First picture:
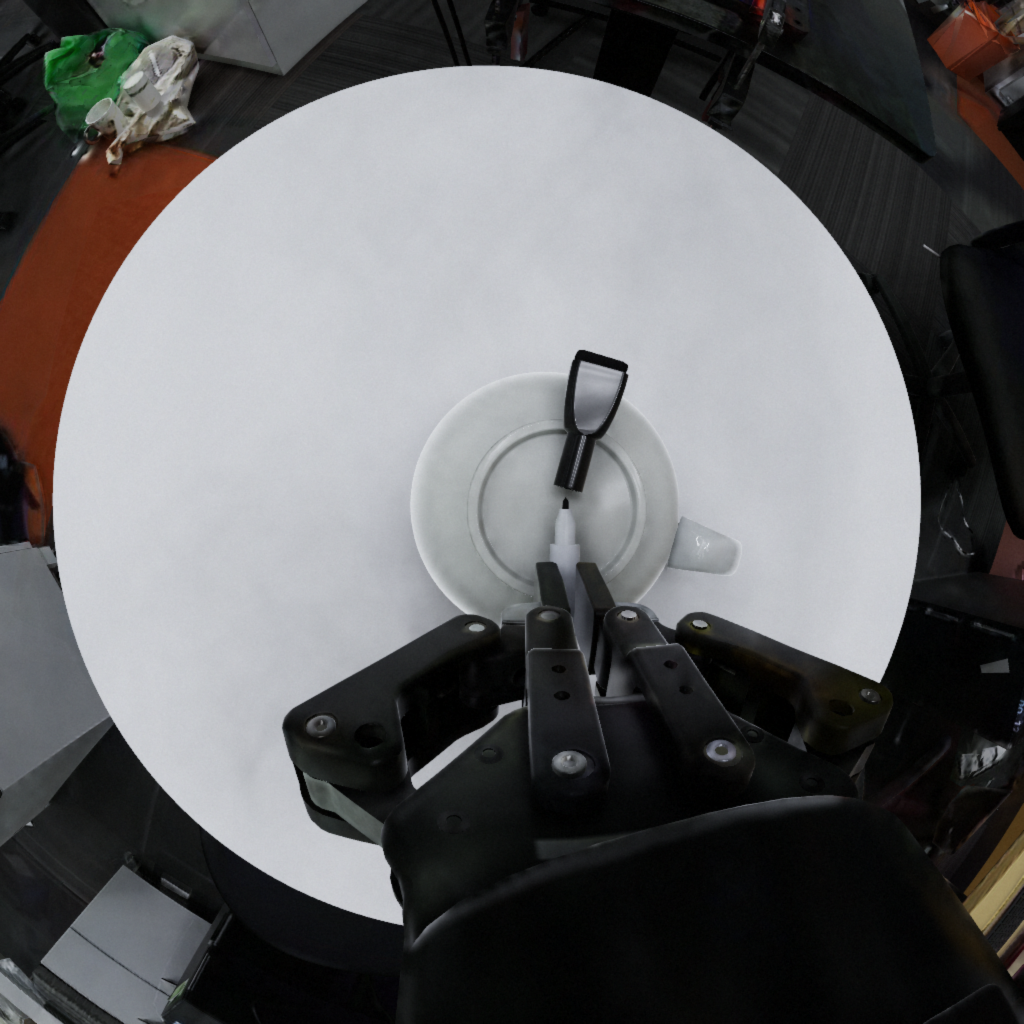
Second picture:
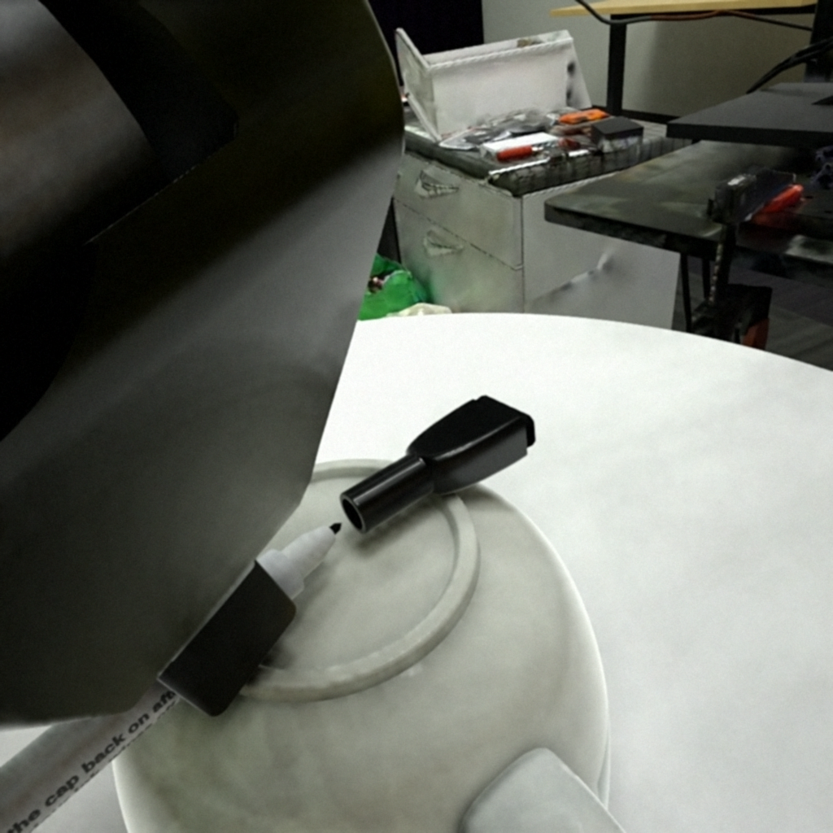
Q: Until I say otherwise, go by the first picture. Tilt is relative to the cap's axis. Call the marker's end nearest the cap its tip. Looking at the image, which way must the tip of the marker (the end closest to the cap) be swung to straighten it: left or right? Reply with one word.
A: right

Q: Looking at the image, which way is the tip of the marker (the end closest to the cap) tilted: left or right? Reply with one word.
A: left

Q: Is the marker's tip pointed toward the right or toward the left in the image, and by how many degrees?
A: Toward the left, 14.6°
